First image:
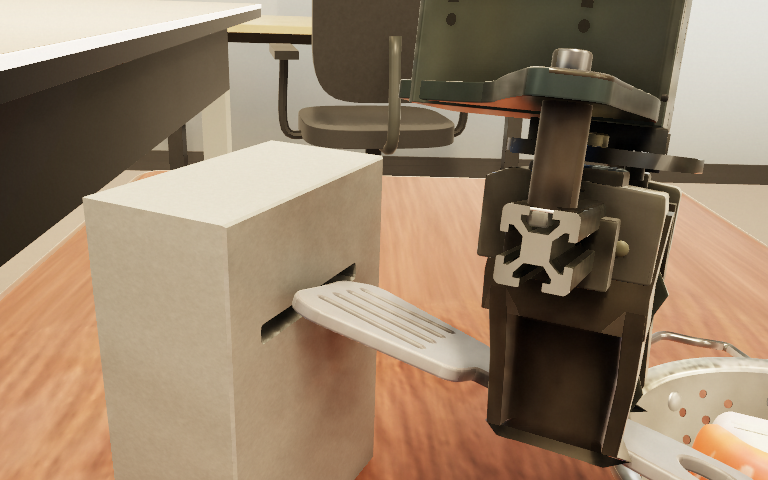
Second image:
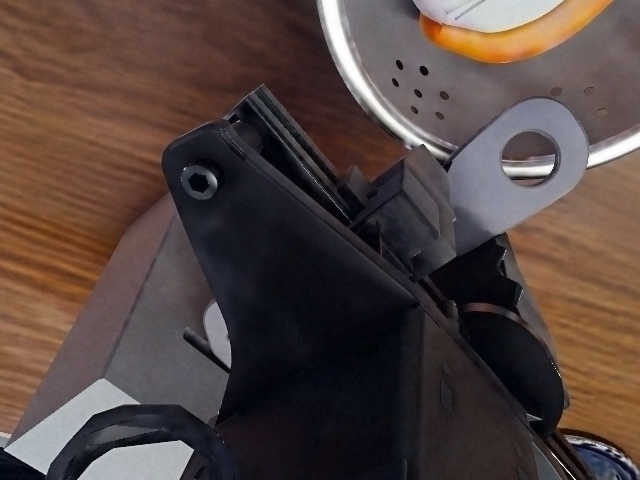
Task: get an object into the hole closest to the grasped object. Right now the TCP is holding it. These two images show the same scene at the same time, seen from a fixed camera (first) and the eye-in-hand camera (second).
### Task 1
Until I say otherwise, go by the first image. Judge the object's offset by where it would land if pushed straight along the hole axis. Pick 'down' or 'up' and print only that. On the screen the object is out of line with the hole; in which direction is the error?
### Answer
up
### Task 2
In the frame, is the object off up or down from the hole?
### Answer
up
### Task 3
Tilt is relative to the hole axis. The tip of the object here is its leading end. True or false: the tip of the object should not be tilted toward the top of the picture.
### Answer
True
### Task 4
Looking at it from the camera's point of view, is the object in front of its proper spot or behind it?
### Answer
behind
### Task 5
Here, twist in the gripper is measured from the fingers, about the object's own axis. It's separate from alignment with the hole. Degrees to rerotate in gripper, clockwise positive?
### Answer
-5°
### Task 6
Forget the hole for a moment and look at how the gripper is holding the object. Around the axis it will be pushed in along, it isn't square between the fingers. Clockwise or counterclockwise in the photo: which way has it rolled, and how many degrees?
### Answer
clockwise, 5 degrees
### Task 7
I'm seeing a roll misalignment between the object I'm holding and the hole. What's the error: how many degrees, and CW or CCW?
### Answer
17° CW
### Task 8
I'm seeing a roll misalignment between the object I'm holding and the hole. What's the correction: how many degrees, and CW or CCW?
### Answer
17° CCW
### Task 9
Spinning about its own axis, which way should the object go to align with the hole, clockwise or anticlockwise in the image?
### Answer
It should go anticlockwise.
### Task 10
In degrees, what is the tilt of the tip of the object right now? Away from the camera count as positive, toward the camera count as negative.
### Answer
-4°
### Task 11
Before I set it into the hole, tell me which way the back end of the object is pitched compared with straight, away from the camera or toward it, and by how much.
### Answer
Away from the camera by 4°
